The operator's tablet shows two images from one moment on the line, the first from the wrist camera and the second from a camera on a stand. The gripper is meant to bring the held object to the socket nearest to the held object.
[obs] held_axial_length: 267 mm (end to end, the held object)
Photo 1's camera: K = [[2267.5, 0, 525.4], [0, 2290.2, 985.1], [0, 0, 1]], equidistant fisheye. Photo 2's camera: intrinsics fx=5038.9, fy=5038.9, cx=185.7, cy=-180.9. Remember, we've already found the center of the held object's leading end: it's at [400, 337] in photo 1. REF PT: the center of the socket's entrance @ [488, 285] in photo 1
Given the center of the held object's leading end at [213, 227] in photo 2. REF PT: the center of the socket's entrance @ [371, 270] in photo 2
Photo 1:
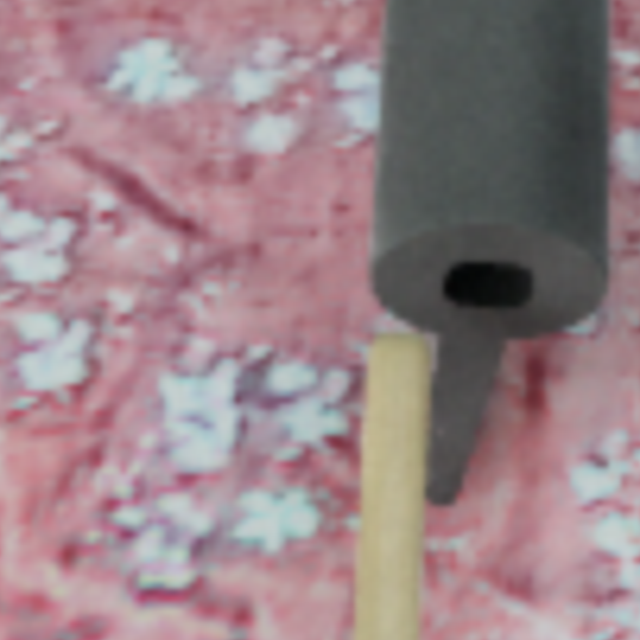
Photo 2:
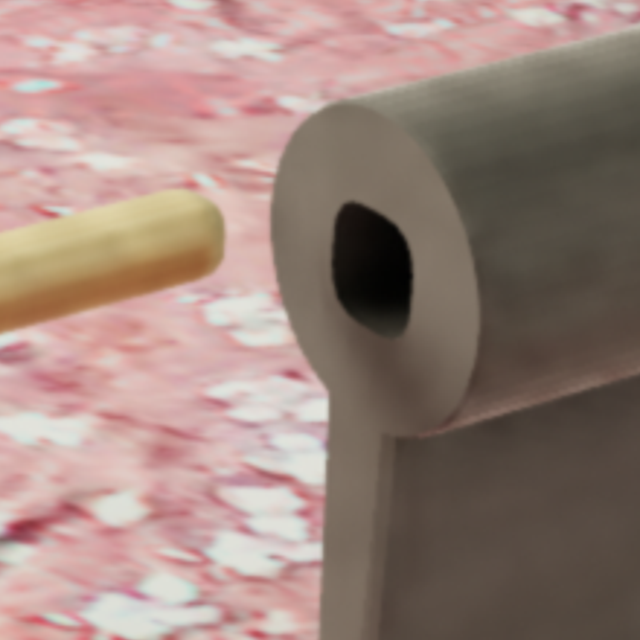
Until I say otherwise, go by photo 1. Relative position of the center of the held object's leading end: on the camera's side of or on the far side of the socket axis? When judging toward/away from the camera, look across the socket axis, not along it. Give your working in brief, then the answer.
Photo 1: leading end at [400, 337], socket at [488, 285]
Photo 2: leading end at [213, 227], socket at [371, 270]
Let g be the gap along the axis, d the offset away from photo 1's camera, and s the offset to the right in photo 1
s ≈ -9.6 mm
In photo 1 it looks 5.9 mm out along the axis: 0.87 g + 0.5 d + 0.01 s = 5.9
In photo 2 it looks -6.5 mm across the axis (down is positive): 0.89 d + 0.45 s = -6.5
Solving: g = 8.3 mm, d = -2.4 mm
So: Camera's side
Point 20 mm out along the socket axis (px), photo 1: [484, 445]
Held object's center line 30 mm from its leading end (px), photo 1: [388, 590]
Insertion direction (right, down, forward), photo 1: [0.02, -0.98, 0.21]
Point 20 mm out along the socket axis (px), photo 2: [164, 326]
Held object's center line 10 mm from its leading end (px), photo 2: [109, 254]
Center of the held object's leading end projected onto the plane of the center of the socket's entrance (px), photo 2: [298, 205]
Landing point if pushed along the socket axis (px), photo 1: [403, 271]
